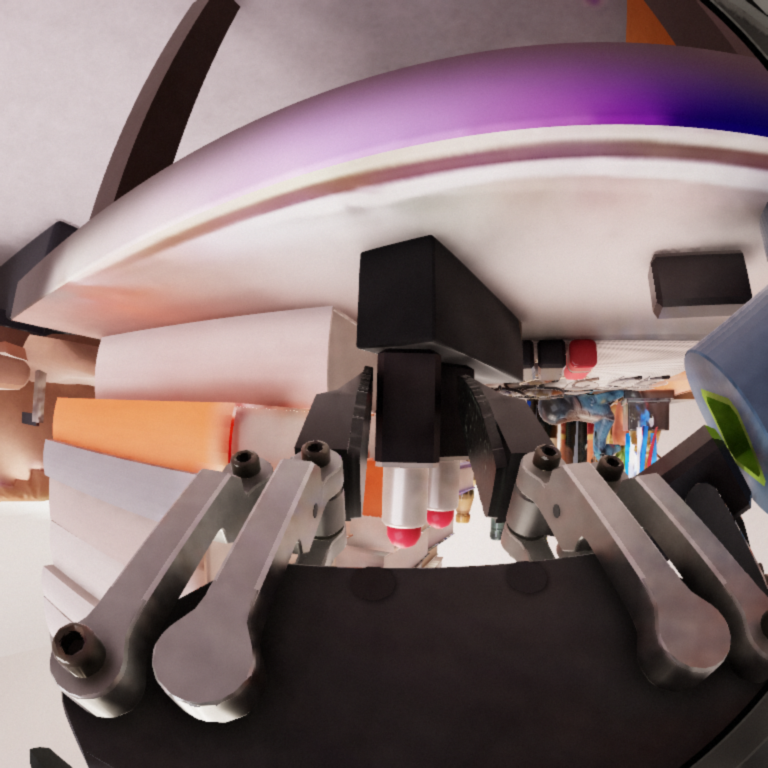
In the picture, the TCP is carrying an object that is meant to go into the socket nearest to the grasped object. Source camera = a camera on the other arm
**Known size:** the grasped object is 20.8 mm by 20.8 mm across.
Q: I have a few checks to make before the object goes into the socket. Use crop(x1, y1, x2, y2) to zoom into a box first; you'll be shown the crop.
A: crop(558, 360, 768, 570)
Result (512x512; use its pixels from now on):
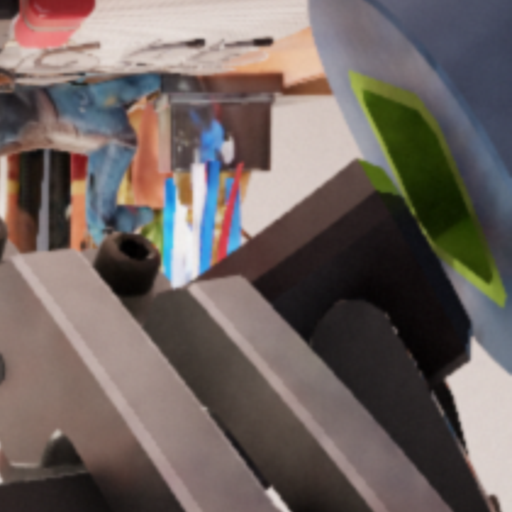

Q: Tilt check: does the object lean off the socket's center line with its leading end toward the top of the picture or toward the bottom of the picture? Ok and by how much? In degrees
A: 1° up

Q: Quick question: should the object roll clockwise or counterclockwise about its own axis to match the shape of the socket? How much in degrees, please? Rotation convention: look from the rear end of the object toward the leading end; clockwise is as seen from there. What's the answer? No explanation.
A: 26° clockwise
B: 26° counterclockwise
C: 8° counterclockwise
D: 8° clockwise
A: D

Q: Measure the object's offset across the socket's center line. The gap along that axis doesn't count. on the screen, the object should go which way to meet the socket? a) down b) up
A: b

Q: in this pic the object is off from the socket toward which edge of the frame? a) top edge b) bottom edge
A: b

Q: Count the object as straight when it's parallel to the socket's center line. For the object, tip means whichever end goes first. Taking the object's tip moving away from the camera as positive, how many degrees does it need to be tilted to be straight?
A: 12°

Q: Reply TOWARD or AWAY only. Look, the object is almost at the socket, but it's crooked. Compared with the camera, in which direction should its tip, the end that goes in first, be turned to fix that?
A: AWAY

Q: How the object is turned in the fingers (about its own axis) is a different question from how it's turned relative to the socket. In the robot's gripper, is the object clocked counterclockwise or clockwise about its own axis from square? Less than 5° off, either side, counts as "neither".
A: Counterclockwise

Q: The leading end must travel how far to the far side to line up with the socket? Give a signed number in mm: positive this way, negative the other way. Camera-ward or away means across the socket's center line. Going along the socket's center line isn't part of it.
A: 8.8

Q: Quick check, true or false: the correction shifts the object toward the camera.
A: False
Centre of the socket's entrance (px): [426, 182]
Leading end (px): [427, 242]
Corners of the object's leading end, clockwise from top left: [370, 148], [396, 186], [451, 287], [487, 351]
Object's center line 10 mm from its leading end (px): [352, 298]
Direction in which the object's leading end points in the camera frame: [0.58, -0.61, -0.54]
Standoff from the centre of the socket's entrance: 5.4 mm
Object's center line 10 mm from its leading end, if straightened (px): [352, 296]
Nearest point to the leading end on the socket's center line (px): [390, 209]
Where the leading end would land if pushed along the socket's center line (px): [466, 212]
